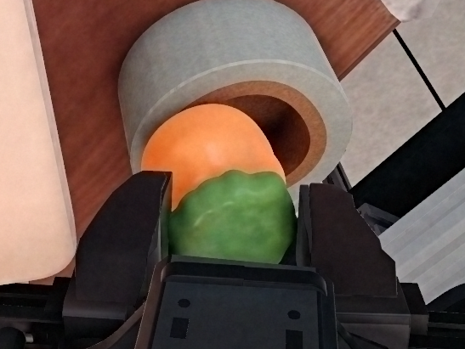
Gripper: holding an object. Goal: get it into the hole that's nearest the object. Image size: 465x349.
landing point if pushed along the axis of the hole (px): (202, 145)
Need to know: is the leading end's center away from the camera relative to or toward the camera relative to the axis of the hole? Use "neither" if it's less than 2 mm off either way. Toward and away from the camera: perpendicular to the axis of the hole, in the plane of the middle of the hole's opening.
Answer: toward
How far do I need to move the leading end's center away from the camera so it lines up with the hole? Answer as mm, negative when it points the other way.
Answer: +6
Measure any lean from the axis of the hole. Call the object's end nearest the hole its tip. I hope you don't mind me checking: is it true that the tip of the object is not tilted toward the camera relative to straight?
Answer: Yes
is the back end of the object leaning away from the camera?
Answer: no
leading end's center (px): (208, 165)
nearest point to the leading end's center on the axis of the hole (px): (249, 168)
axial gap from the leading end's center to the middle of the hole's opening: 8 mm
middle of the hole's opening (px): (242, 148)
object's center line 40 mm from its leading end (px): (235, 239)
